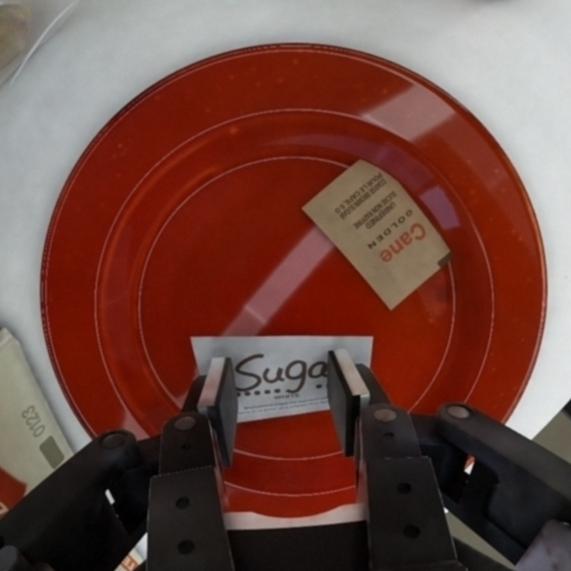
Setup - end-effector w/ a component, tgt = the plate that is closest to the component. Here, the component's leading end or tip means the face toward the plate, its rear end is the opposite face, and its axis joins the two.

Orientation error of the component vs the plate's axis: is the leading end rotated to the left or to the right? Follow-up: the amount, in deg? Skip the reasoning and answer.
left, 1°
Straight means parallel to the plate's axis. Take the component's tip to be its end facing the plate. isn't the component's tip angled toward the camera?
yes
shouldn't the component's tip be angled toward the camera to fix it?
no
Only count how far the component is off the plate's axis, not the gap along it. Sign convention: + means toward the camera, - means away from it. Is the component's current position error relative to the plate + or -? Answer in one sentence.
The error is -.
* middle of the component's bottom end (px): [283, 377]
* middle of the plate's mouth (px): [288, 332]
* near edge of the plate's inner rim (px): [286, 51]
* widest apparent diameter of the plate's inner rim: 486 px
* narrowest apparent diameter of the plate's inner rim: 465 px
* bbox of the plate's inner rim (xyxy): [43, 52, 528, 519]
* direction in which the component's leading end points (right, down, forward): [-0.05, -0.61, 0.79]
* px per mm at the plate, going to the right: 2.4
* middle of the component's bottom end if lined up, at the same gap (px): [289, 351]
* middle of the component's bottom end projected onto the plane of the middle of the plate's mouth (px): [283, 355]
